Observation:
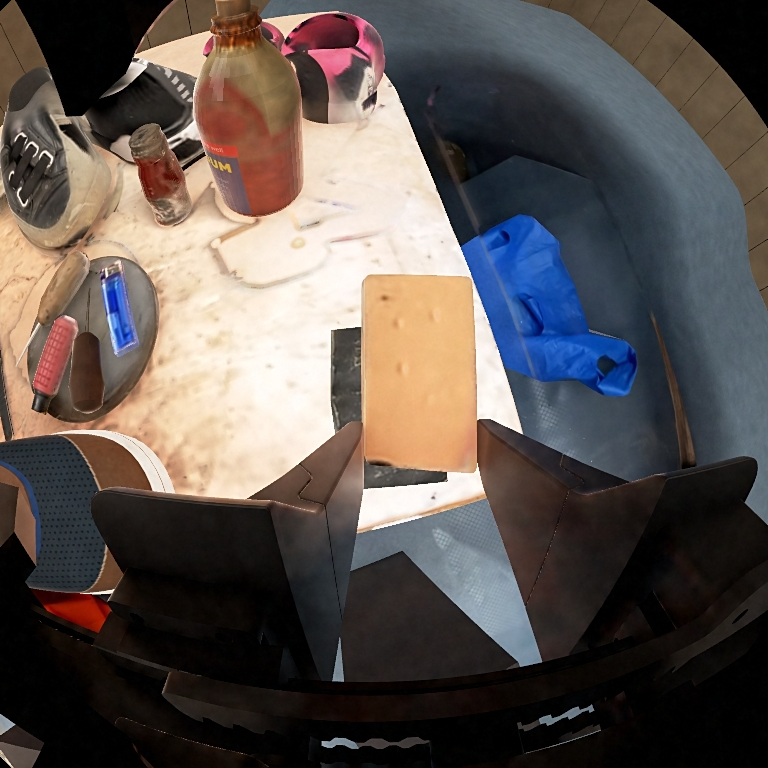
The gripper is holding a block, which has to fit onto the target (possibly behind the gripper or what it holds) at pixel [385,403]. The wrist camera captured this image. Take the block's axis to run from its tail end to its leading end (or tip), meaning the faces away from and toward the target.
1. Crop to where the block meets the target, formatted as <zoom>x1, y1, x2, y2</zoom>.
<zoom>220, 230, 570, 580</zoom>
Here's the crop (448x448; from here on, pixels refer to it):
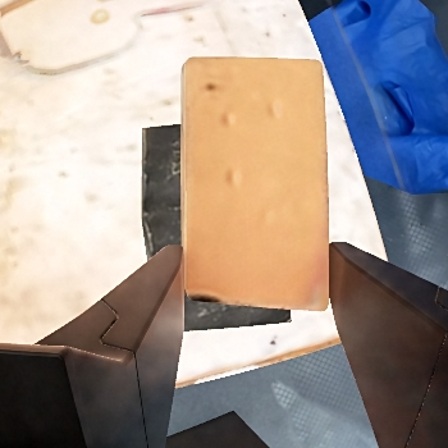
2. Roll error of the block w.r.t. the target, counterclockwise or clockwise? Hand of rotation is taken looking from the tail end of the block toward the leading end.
clockwise
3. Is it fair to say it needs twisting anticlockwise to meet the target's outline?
Yes
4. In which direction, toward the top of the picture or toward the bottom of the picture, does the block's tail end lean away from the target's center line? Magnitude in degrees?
9° down
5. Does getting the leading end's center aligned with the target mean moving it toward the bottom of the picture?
no
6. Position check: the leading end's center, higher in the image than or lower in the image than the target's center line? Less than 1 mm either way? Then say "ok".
lower
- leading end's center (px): (247, 177)
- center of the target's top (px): (211, 221)
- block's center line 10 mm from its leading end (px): (253, 172)
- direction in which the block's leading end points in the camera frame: [-0.07, 0.08, 0.99]
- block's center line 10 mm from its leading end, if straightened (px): (256, 165)
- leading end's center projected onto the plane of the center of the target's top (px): (196, 241)
